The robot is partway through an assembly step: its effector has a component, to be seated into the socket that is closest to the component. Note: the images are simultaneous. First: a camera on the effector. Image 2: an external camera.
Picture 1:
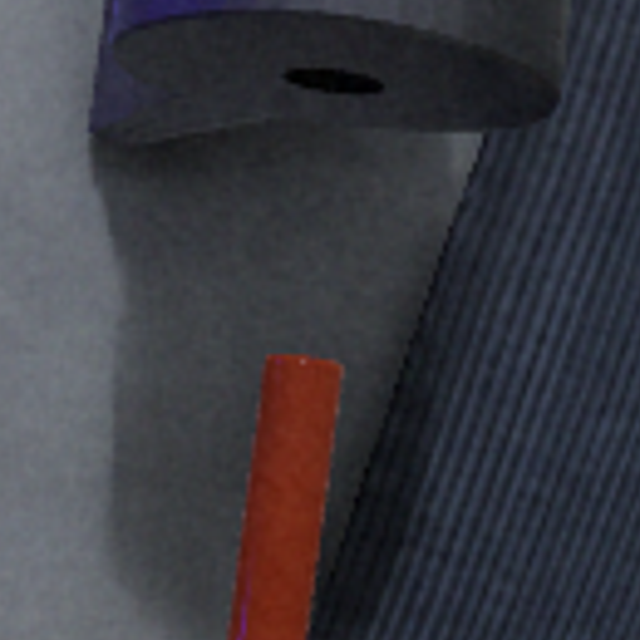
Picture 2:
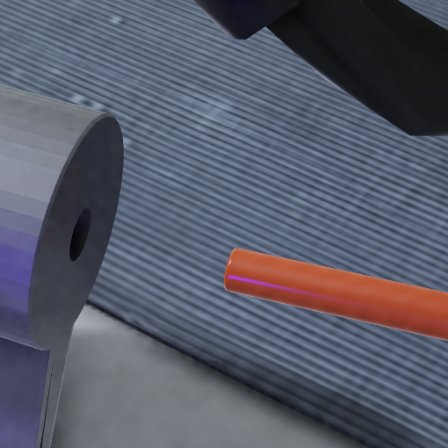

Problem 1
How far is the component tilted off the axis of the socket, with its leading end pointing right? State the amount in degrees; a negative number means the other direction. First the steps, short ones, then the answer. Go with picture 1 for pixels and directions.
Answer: Leading end at (304, 361)
20 mm back along its center line: (279, 546)
If it were straight, that would be at (281, 544)
The difference has a component of 2.1 px left
At about 9.28 px/mm, that's 2.1 / 9.28 = 0.2 mm
Its rear end leans asin(0.2 / 20) = 1° that way, so its leading end points right
Answer: 1
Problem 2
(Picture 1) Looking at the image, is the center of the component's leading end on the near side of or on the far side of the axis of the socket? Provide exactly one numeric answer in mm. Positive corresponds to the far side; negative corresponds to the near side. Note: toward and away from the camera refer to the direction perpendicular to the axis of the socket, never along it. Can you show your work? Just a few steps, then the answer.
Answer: Picture 1: leading end at (304, 361), socket at (333, 81)
Picture 2: leading end at (231, 269), socket at (80, 234)
Let g be the gap along the axis, d the offset away from picture 1's camera, and s the offset to the right in picture 1
s ≈ 0.4 mm
In picture 1 it looks 30.0 mm out along the axis: 0.97 g + 0.23 d = 30.0
In picture 2 it looks -1.8 mm across the axis (down is positive): 0.57 d - 0.82 s = -1.8
Solving: g = 31.5 mm, d = -2.6 mm
Answer: -2.6
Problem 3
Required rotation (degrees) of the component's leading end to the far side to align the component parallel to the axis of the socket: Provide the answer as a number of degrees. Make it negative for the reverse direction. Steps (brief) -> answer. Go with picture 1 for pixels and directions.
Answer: If it were straight, the component would be seen about 90° from end-on
It's seen about 83° from end-on
Its rear end leans 90 - 83 = 7° to the near side, so its leading end points to the far side
Answer: -7
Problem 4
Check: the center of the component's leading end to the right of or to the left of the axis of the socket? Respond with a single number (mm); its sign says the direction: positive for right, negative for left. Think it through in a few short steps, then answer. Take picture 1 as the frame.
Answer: Leading end at (304, 361), socket at (333, 81)
Gap along the axis ≈ 31.4 mm
Pushed straight in, it lands at (338, 76)
Its miss has a component of 4.0 px right
Scale that way ≈ 9.31 px/mm
Offset = 4.0 / 9.31 = 0.4 mm
Answer: 0.4
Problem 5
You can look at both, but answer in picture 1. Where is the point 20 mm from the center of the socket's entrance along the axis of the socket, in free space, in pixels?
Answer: (312, 257)
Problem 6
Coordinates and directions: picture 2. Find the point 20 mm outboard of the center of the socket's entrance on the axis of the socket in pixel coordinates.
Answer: (174, 262)
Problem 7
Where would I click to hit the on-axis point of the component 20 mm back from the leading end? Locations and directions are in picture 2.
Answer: (333, 291)
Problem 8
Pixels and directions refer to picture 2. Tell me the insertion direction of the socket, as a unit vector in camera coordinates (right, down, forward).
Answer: [-0.92, -0.29, 0.24]
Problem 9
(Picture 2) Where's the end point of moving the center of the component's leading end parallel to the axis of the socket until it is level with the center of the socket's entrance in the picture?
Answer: (80, 225)
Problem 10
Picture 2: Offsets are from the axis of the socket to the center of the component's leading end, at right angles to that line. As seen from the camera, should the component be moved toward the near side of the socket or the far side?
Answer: far
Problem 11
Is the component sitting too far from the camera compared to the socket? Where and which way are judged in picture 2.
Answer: No
